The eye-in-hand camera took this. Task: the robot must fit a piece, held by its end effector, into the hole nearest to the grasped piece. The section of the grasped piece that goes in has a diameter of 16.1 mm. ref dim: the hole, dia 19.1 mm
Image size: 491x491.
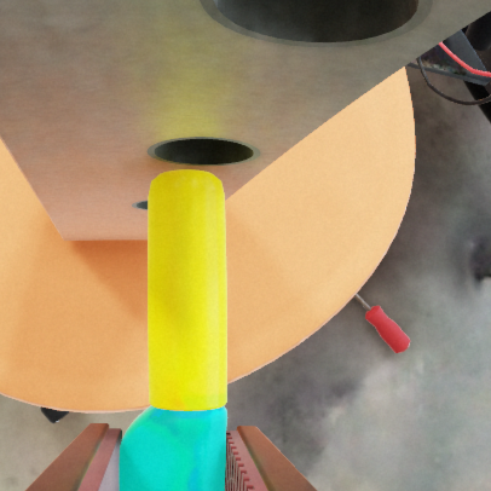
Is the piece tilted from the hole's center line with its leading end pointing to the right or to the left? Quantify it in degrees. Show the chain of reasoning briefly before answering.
Leading end at [186, 172]
50 mm back along its center line: [187, 407]
If it were straight, that would be at [183, 408]
The difference has a component of 4.3 px to the right
At about 4.71 px/mm, that's 4.3 / 4.71 = 0.9 mm
Its rear end leans asin(0.9 / 50) = 1° that way, so its leading end points to the left
=> left, 1°

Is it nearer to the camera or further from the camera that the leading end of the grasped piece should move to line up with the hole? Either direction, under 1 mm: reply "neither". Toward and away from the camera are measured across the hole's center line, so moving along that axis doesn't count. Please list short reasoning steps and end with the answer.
Leading end at [186, 172], hole at [203, 152]
Gap along the axis ≈ 2.5 mm
Pushed straight in, it lands at [186, 161]
Its miss has a component of 8.9 px further from the camera
Scale that way ≈ 1.26 px/mm
Offset = 8.9 / 1.26 = 7.1 mm
=> nearer
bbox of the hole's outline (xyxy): [153, 138, 253, 164]
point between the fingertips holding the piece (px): [172, 476]
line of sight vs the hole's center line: 74°
